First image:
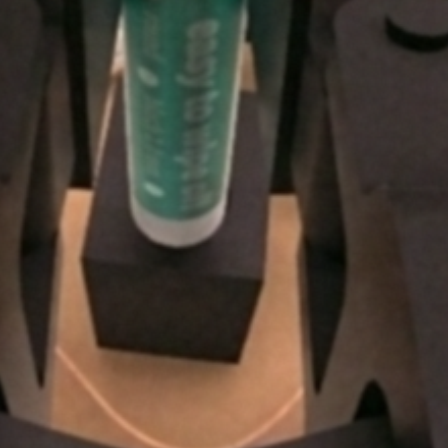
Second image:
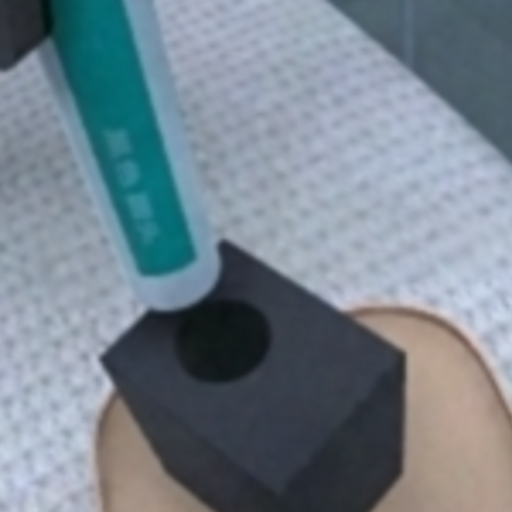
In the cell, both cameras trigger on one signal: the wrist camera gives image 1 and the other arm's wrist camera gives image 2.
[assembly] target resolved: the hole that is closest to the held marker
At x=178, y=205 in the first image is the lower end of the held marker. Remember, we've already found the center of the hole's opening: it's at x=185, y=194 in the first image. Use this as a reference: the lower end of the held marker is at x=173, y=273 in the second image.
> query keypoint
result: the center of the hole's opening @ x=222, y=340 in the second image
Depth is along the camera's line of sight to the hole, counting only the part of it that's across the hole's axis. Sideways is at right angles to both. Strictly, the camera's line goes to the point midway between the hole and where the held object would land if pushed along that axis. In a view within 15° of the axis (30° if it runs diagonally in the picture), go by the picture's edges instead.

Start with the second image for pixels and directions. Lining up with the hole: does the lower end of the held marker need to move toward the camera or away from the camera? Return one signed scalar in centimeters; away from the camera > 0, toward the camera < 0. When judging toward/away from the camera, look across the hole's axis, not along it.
-0.8

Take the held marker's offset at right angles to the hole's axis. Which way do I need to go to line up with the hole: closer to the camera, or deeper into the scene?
Closer to the camera.

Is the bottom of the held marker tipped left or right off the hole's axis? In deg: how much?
1.0° left

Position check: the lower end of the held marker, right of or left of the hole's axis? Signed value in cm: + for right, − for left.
-0.4
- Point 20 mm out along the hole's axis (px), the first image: x=189, y=140
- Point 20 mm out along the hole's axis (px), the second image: x=200, y=273
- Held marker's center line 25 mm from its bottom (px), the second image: x=140, y=174
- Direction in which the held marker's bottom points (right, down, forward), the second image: [0.04, 0.44, 0.90]
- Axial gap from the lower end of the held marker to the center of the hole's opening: 1.2 cm
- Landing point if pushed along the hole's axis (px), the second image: x=188, y=312
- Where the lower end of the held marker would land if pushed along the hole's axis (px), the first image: x=176, y=235
